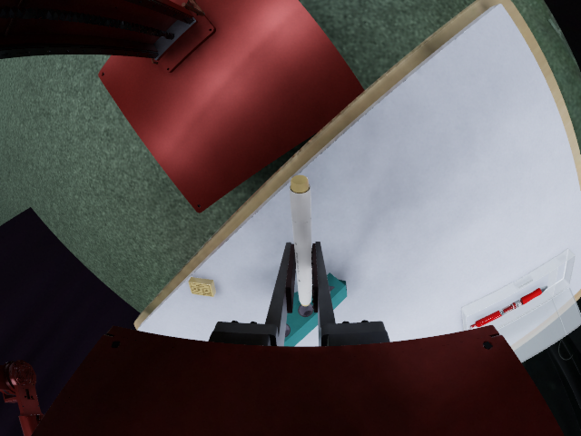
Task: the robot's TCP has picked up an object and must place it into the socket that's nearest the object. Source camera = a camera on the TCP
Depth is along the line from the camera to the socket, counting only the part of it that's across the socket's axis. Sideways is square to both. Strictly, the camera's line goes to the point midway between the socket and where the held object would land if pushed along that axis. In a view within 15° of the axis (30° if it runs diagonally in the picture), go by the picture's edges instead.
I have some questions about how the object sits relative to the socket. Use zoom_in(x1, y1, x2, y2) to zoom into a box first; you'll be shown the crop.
zoom_in(240, 250, 340, 350)
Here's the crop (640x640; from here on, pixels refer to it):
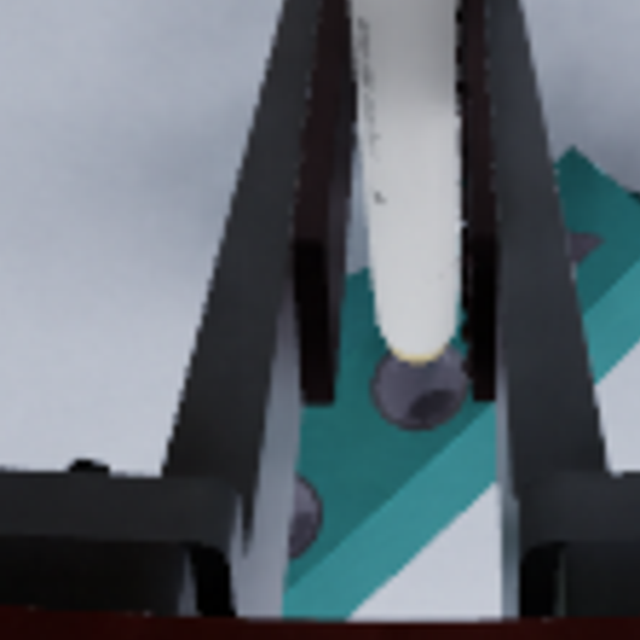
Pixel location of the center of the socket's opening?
(419, 384)
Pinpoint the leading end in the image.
(418, 335)
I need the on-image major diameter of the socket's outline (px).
86 px
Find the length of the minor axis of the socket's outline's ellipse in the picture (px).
78 px
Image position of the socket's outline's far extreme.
(402, 349)
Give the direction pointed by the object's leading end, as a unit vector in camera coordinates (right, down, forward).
[0.07, 0.70, 0.71]
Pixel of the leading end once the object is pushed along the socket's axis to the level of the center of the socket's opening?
(431, 362)
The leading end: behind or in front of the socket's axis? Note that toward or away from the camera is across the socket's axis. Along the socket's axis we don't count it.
Behind
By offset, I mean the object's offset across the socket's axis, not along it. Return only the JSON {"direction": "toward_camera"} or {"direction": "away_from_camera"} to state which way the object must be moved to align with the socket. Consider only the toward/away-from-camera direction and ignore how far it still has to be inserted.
{"direction": "toward_camera"}
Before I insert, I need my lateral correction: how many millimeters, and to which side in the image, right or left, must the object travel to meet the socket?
3.1 mm, left
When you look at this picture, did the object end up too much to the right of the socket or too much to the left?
right
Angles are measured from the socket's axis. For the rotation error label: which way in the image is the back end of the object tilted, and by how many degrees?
Right, 10°
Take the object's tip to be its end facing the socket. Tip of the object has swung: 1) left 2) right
1
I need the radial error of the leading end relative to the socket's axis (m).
0.0039 m
